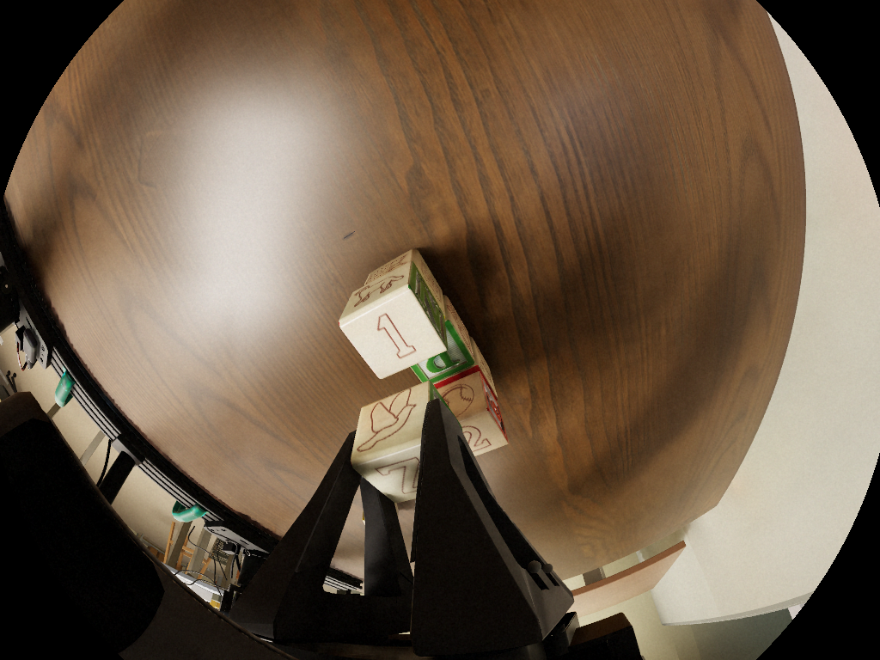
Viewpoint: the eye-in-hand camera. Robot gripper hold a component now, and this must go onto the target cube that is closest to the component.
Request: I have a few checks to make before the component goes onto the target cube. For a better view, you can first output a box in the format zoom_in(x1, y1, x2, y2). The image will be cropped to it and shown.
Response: zoom_in(310, 280, 580, 550)
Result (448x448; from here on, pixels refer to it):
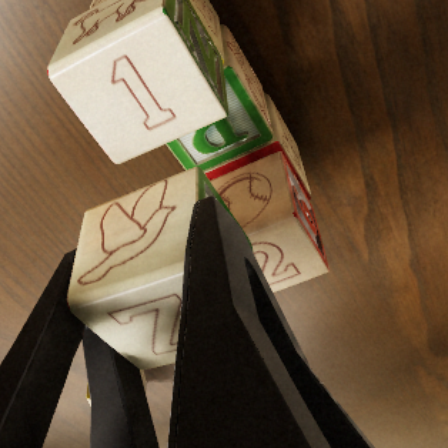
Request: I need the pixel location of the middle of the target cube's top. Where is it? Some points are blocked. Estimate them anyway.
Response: (209, 125)
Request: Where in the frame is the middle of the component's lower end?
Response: (171, 225)
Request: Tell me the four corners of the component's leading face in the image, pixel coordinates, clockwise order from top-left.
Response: (85, 206), (197, 161), (252, 242), (149, 277)
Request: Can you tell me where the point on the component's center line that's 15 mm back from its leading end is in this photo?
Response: (169, 273)
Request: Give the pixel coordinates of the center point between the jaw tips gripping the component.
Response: (150, 240)
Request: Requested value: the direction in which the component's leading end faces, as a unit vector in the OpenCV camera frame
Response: [-0.04, -0.50, 0.87]
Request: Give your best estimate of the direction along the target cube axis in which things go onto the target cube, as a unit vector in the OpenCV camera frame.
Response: [-0.05, -0.50, 0.86]
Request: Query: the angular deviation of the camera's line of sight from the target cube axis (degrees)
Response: 35
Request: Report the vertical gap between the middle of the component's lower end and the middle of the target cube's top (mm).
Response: 37
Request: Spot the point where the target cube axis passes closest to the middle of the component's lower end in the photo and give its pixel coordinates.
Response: (215, 214)
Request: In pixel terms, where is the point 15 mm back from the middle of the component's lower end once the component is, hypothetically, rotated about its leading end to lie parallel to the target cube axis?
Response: (170, 273)
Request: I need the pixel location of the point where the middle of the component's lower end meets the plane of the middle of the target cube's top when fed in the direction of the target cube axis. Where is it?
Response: (173, 136)
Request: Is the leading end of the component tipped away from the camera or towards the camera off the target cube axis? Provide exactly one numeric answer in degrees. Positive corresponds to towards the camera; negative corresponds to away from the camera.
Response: 0
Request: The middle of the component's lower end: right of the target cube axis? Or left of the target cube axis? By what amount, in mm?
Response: 11 mm left
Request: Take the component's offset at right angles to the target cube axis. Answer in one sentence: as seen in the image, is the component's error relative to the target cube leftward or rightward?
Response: Its error is leftward.
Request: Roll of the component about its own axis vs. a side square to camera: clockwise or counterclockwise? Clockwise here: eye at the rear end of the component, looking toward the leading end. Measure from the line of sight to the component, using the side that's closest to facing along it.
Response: Counterclockwise
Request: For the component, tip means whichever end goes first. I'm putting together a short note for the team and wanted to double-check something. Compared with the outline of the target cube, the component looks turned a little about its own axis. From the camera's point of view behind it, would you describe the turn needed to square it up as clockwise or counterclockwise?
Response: Counterclockwise
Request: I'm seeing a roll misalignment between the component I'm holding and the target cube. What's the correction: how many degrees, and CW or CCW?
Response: 2° CCW
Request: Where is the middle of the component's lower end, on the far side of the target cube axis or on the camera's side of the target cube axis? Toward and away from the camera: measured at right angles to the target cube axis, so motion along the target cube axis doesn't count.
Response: Far side
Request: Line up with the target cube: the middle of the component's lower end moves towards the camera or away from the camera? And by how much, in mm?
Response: 4 mm towards
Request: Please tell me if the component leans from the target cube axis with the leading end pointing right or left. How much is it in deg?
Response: 1° right
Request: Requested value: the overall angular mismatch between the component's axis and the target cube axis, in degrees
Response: 1
